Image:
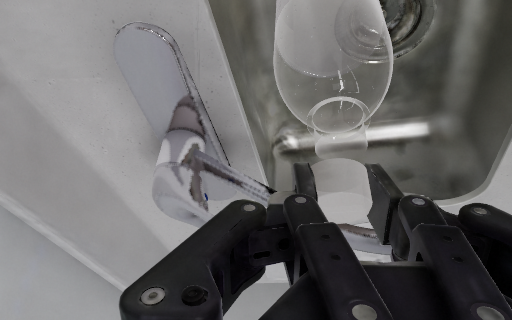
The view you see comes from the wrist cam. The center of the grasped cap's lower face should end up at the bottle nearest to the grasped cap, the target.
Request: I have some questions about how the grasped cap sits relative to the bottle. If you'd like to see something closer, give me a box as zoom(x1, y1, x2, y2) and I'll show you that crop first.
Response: zoom(230, 50, 420, 240)
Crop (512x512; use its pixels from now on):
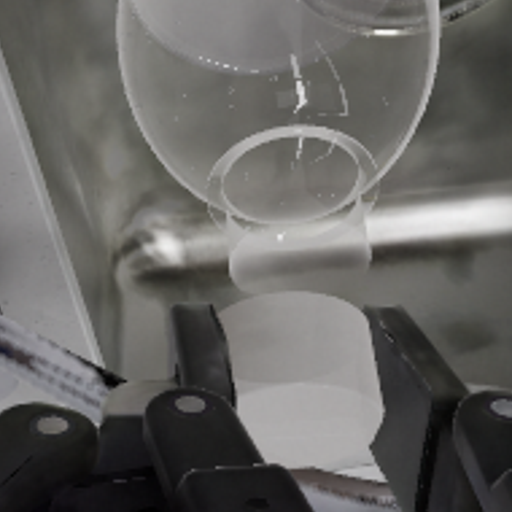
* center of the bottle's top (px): x=291, y=196
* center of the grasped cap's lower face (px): x=283, y=340
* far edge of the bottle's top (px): x=296, y=252
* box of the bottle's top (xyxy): [206, 132, 378, 252]
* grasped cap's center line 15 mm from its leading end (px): x=291, y=416
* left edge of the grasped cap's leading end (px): x=199, y=349
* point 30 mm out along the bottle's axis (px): x=305, y=317
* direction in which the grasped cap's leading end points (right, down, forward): [0.03, -0.81, 0.58]
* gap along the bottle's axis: 34.5 mm
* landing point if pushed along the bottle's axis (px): x=269, y=200
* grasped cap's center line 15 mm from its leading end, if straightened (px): x=290, y=413
